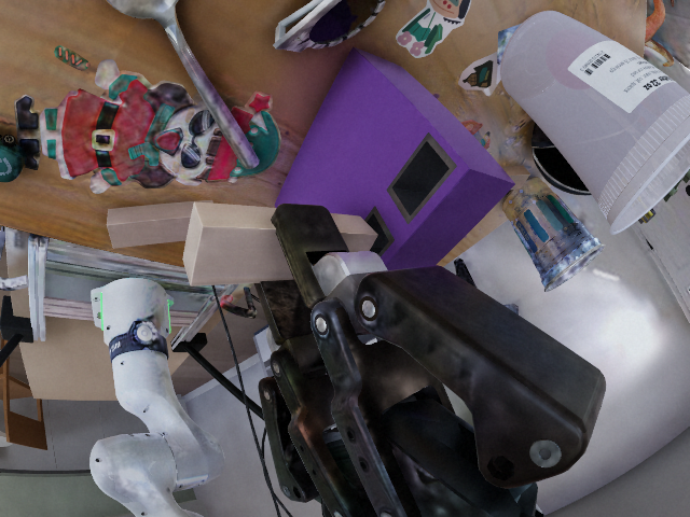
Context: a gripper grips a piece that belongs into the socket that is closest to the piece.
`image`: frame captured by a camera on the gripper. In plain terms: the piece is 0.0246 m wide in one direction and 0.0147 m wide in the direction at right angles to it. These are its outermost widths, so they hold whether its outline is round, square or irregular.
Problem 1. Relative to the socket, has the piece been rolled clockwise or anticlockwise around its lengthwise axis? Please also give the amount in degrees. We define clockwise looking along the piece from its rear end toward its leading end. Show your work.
Across its leading end, its midline runs from [346, 267] to [369, 225]
Matched to the socket, that would run from [343, 262] to [372, 229]
So it's rolled about 14° anticlockwise
So: Anticlockwise, 14 deg
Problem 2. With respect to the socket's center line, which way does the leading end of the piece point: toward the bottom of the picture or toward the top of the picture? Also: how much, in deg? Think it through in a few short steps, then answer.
Leading end at [357, 247]
50 mm back along its center line: [256, 245]
If it were straight, that would be at [251, 248]
The difference has a component of 3.4 px toward the top of the picture
At about 2.69 px/mm, that's 3.4 / 2.69 = 1.3 mm
Its rear end leans asin(1.3 / 50) = 1° that way, so its leading end points toward the bottom of the picture
So: Down, 1 deg
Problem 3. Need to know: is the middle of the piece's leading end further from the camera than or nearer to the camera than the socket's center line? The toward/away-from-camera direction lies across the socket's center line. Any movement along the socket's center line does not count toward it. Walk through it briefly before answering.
Leading end at [357, 247], socket at [366, 245]
Gap along the axis ≈ 6.9 mm
Pushed straight in, it lands at [369, 246]
Its miss has a component of 2.5 px nearer to the camera
Scale that way ≈ 1.34 px/mm
Offset = 2.5 / 1.34 = 1.9 mm
So: Nearer
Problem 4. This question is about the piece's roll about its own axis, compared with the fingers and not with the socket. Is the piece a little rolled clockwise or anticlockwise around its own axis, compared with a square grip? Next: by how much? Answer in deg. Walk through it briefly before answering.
Across its leading end, its midline runs from [346, 267] to [369, 225]
Square in the fingers, that would run from [343, 262] to [372, 230]
So it's rolled about 15° anticlockwise
So: Anticlockwise, 15 deg
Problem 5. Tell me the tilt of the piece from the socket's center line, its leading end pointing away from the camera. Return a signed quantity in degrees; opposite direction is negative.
6
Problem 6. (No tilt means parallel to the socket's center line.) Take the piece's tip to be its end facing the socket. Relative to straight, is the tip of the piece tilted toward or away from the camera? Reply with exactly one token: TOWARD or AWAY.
AWAY
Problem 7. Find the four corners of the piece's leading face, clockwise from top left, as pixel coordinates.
[360, 215], [378, 234], [354, 277], [338, 257]
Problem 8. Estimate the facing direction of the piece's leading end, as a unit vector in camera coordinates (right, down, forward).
[0.76, -0.01, 0.66]
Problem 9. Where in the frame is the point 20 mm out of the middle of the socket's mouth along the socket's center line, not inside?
[330, 245]
